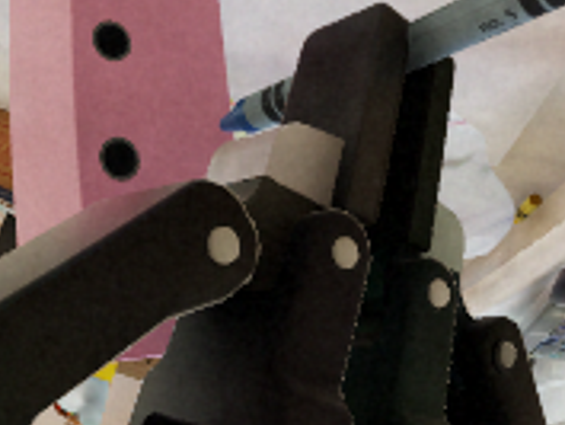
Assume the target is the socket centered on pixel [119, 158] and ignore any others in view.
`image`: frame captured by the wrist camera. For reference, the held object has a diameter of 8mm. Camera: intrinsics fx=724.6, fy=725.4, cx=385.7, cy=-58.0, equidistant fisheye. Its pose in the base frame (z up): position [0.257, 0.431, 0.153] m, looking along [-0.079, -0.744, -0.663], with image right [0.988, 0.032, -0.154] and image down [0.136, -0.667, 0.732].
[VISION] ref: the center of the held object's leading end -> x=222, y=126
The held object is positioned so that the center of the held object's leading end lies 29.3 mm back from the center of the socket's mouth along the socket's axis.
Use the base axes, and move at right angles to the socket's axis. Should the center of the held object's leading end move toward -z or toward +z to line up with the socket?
+z
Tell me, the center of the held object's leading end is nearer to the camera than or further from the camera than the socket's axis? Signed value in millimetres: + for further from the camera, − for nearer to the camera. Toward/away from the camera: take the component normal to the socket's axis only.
12.1
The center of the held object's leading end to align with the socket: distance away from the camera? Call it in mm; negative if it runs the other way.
-12.1
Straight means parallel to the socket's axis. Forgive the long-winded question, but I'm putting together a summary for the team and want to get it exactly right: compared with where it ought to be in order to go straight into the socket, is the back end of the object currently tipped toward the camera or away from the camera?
Away
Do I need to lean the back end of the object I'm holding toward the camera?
Yes.
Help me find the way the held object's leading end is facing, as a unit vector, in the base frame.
[-0.71, -0.70, 0.06]
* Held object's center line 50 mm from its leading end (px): x=390, y=55
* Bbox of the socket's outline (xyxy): [103, 141, 136, 176]
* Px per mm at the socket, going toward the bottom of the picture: 4.1
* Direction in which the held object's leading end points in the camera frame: [-0.74, 0.41, 0.54]
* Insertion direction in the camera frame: [-0.69, 0.40, 0.60]
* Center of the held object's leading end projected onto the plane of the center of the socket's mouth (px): x=162, y=150
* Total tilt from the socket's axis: 5°
